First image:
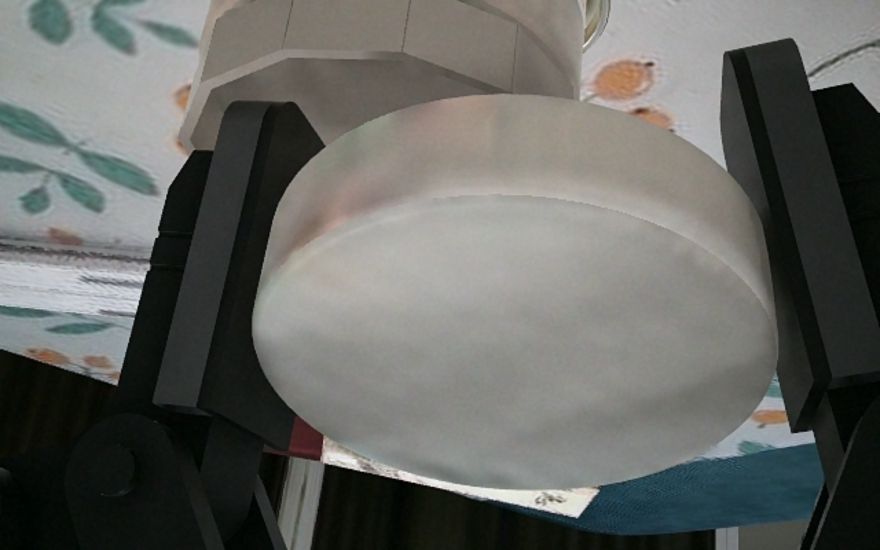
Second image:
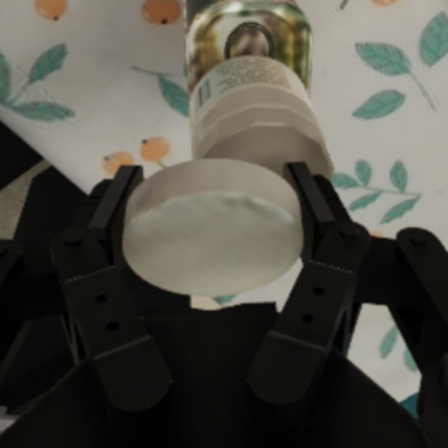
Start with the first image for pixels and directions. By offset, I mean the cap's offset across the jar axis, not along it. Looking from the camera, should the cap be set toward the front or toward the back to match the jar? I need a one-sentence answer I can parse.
It should be set toward the back.

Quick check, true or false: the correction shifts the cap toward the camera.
False

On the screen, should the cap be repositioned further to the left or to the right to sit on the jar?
It should be repositioned further to the left.

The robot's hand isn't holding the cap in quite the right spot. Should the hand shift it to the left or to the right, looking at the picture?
It should shift it to the left.

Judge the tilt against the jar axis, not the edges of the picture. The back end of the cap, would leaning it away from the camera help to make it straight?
Yes

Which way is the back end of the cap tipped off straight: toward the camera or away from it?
The back end is tipped toward the camera.
